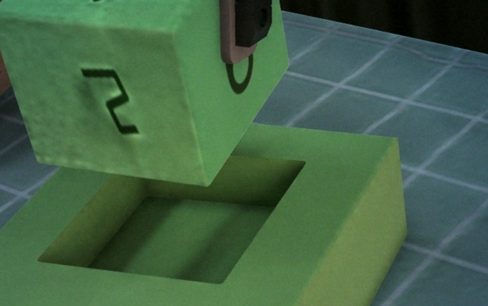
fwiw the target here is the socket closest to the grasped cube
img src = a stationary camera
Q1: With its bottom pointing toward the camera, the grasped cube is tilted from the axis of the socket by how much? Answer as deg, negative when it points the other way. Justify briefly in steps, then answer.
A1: If it were straight, the grasped cube would be seen about 61° from end-on
It's seen about 54° from end-on
Its top leans 61 - 54 = 7° toward the camera, so its bottom points away from the camera
Answer: -7
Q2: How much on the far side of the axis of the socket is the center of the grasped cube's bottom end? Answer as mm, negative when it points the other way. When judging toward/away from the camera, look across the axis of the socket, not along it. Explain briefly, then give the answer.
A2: Bottom at (166, 114), socket at (175, 209)
Gap along the axis ≈ 33.0 mm
Pushed straight in, it lands at (182, 189)
Its miss has a component of 18.7 px away from the camera
Scale that way ≈ 1.45 px/mm
Offset = 18.7 / 1.45 = 12.9 mm
Answer: 12.9
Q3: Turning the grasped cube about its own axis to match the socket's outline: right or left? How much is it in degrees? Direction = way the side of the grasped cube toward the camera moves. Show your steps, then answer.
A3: Across its bottom, its midline runs from (87, 101) to (251, 126)
Matched to the socket, that would run from (86, 102) to (251, 126)
So it's rolled about 1° left
Answer: right, 1°
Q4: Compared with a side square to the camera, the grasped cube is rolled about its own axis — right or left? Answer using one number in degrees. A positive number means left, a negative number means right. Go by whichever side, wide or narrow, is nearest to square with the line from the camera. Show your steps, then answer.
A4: Across its bottom, its midline runs from (87, 101) to (251, 126)
Square to the camera, that would run from (76, 135) to (257, 92)
So it's rolled about 35° left
Answer: 35
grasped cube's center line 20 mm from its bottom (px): (156, 69)
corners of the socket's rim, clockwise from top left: (139, 143), (306, 161), (219, 290), (36, 260)
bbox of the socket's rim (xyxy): [36, 143, 306, 290]
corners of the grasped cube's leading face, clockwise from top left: (133, 45), (290, 66), (206, 194), (36, 164)
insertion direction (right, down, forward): [0.14, 0.83, 0.53]
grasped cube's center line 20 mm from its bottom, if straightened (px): (156, 65)
